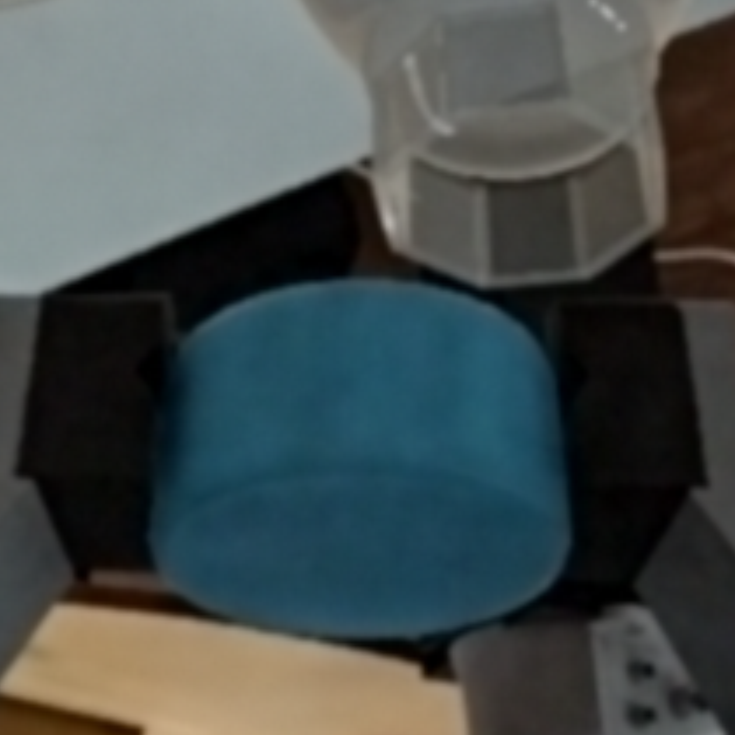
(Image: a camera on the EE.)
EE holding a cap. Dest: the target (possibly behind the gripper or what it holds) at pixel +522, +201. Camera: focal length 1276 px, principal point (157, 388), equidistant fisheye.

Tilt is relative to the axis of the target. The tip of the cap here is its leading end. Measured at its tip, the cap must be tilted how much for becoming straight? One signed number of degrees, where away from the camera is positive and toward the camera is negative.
-2°

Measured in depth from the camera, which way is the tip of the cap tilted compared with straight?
Away from the camera

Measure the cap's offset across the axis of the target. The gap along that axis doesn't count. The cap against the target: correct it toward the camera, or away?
toward the camera

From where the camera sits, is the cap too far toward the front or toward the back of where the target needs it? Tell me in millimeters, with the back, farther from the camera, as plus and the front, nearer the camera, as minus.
+3 mm

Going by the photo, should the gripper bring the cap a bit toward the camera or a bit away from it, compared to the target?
A bit toward the camera, 3 mm.

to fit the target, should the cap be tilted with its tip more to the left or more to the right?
right

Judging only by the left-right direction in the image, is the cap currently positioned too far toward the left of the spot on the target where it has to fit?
Yes

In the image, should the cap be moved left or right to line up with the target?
Right
